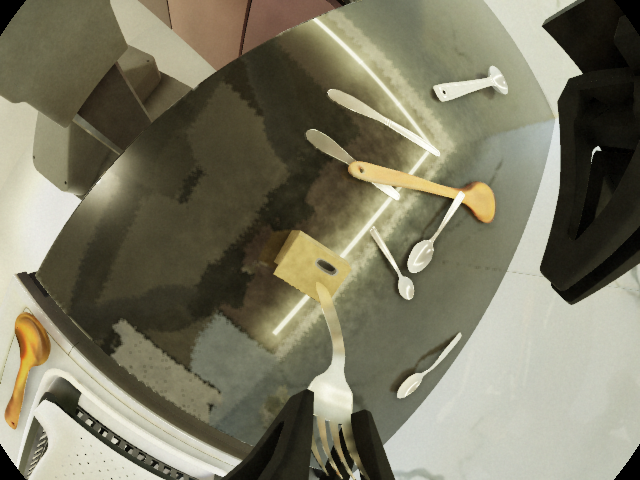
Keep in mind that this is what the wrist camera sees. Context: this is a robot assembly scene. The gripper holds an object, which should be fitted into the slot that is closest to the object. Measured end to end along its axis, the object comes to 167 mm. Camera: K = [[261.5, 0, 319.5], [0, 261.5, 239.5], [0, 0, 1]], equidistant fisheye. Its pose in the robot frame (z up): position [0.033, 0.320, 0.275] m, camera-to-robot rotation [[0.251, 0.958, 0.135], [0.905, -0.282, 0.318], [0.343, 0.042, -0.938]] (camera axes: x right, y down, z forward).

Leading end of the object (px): (320, 283)
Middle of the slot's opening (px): (326, 267)
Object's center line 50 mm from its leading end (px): (325, 310)
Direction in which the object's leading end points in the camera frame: [-0.06, -0.19, 0.98]
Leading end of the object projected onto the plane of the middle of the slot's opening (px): (320, 283)
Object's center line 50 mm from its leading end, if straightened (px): (322, 306)
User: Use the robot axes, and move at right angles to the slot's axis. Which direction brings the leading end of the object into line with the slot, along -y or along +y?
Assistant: +y
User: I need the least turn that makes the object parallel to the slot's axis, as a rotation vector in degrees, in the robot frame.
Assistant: [1, -4, -1]
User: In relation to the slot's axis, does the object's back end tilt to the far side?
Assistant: Yes
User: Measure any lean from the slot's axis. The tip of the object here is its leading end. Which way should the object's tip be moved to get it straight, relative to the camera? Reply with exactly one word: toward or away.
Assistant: away
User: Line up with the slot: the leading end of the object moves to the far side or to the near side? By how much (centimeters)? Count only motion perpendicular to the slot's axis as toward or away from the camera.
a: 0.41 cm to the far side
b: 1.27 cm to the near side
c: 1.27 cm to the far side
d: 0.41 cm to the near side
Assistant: b
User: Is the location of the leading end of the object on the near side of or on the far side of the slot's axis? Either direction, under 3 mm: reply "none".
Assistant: Far side
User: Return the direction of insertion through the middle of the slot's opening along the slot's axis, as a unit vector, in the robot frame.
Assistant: [0.00, 0.33, -0.94]
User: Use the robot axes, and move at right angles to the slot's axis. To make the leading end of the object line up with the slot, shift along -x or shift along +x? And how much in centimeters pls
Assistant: -x, 1.18 cm
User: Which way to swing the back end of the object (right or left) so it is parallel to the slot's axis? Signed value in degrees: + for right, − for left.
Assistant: -1
